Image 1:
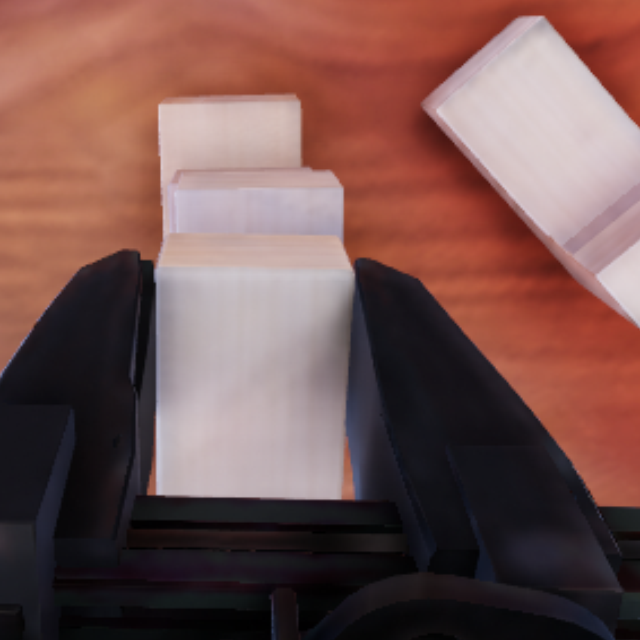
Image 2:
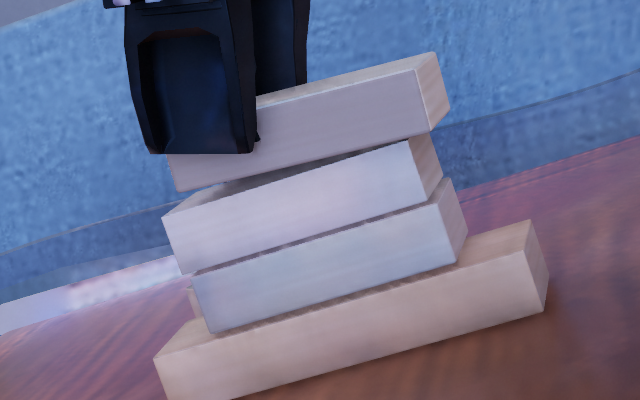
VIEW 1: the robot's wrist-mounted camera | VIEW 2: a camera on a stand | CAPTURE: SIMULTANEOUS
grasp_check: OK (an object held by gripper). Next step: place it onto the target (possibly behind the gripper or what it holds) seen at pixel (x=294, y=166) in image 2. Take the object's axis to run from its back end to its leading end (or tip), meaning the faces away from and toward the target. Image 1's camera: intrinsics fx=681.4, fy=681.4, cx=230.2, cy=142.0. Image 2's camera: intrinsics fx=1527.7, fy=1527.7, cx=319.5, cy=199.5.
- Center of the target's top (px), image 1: (260, 353)
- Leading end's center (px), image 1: (248, 394)
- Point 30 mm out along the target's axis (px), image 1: (267, 456)
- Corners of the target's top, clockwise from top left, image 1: (173, 188), (346, 186), (342, 506), (182, 506)
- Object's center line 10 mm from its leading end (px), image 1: (250, 430)
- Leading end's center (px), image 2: (316, 151)
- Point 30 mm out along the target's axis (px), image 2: (251, 45)
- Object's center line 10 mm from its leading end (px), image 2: (304, 110)
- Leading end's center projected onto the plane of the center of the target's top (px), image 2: (319, 160)
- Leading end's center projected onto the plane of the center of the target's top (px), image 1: (248, 388)
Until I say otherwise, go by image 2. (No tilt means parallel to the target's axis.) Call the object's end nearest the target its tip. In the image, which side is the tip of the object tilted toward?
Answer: Left
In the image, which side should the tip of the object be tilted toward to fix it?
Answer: Right
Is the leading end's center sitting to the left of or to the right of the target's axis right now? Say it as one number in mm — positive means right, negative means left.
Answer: 5.9
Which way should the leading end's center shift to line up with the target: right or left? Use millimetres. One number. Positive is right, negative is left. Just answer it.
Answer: -5.9
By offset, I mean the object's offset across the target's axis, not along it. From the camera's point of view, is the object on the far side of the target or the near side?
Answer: The near side
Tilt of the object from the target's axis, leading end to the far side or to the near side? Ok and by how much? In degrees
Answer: Far side, 0.6 degrees
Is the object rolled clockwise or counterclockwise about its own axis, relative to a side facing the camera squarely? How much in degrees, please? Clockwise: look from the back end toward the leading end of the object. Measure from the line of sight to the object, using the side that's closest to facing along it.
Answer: Clockwise, 15.8 degrees
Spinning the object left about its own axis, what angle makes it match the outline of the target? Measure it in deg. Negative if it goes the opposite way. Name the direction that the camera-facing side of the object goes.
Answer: -1.7
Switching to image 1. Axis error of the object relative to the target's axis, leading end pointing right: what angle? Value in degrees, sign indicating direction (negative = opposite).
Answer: -0.3
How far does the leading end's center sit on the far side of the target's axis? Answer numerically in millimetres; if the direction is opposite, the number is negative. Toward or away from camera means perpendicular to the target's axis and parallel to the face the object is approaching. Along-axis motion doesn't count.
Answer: 6.7
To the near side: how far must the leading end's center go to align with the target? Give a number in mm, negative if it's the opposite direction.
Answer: 6.7
